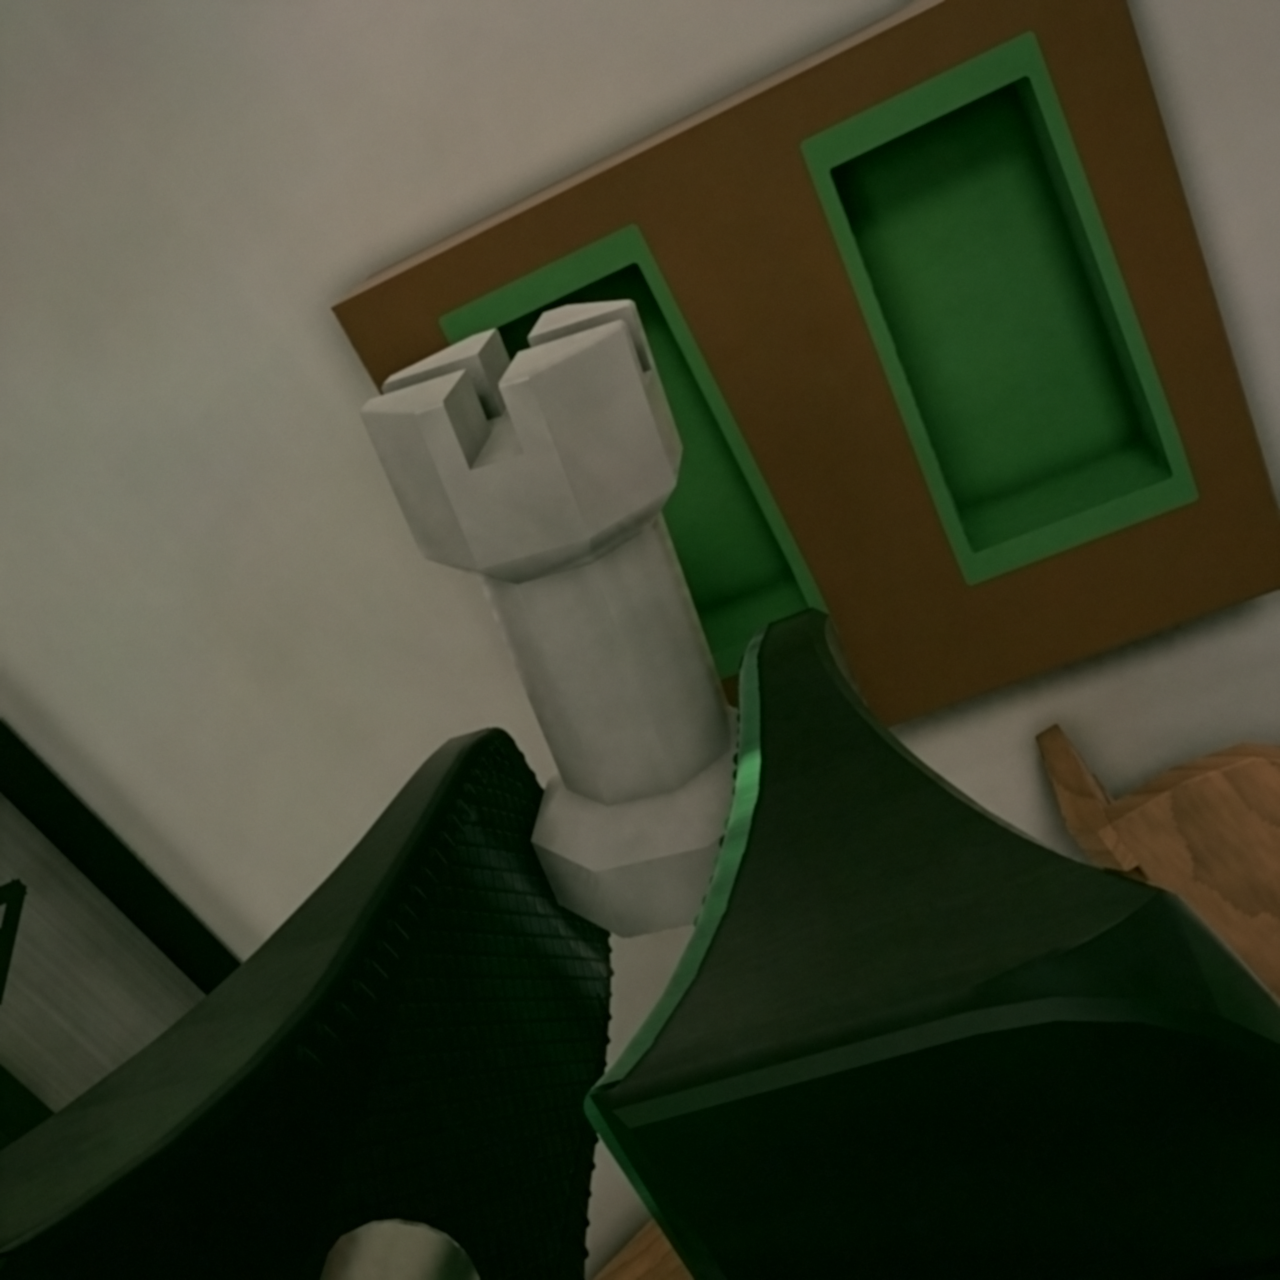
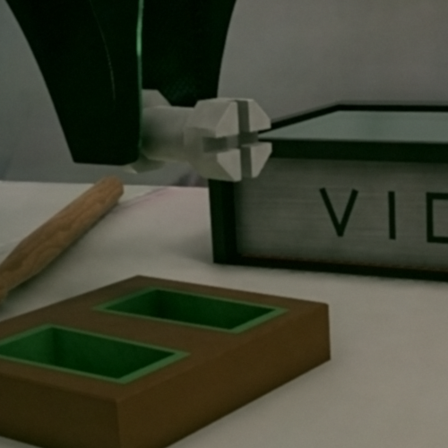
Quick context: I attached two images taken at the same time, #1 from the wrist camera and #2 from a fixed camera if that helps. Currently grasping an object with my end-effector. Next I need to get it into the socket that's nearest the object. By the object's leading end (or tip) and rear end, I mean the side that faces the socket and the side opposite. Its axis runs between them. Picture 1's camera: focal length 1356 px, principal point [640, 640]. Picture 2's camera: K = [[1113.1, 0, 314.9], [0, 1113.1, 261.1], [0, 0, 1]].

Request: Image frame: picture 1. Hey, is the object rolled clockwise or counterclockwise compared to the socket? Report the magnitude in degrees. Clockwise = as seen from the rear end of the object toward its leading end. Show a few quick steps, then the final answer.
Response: Across its leading end, its midline runs from [549, 583] to [681, 546]
Matched to the socket, that would run from [552, 590] to [678, 539]
So it's rolled about 7° clockwise
Answer: Clockwise, 7°

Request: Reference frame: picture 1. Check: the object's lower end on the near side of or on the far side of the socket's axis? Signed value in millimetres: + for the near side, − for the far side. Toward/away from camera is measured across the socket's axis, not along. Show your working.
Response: Picture 1: leading end at [614, 565], socket at [642, 485]
Picture 2: leading end at [187, 175], socket at [189, 308]
Let g be the gap along the axis, d the offset away from picture 1's camera, and s the offset to the right in picture 1
s ≈ -0.8 mm
In picture 1 it looks 7.2 mm out along the axis: 0.36 g + 0.93 d + 0.01 s = 7.2
In picture 2 it looks 36.0 mm out along the axis: 0.96 g + 0.27 d - 0.05 s = 36.0
Solving: g = 39.6 mm, d = -7.6 mm
Answer: 7.6

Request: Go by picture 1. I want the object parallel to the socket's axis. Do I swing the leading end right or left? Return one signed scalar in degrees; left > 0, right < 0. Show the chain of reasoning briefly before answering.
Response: Leading end at [614, 565]
20 mm back along its center line: [586, 675]
If it were straight, that would be at [586, 676]
The difference has a component of 0.6 px left
At about 13.67 px/mm, that's 0.6 / 13.67 = 0.0 mm
Its rear end leans asin(0.0 / 20) = 0° that way
Answer: 0

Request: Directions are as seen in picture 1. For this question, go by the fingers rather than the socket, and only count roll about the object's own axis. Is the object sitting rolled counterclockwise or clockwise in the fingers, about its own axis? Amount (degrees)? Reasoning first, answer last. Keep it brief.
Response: Across its leading end, its midline runs from [549, 583] to [681, 546]
Square in the fingers, that would run from [552, 590] to [678, 539]
So it's rolled about 7° clockwise
Answer: Clockwise, 7°
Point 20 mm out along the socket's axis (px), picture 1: [625, 555]
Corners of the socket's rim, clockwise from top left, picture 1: [457, 346], [645, 256], [813, 615], [639, 682]
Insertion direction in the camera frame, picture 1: [0.09, -0.45, 0.89]
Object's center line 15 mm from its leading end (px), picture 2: [184, 120]
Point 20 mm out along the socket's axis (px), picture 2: [184, 240]
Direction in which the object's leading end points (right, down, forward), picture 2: [0.04, 0.97, 0.25]
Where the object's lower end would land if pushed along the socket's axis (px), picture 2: [197, 315]
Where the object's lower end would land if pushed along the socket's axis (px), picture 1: [650, 422]
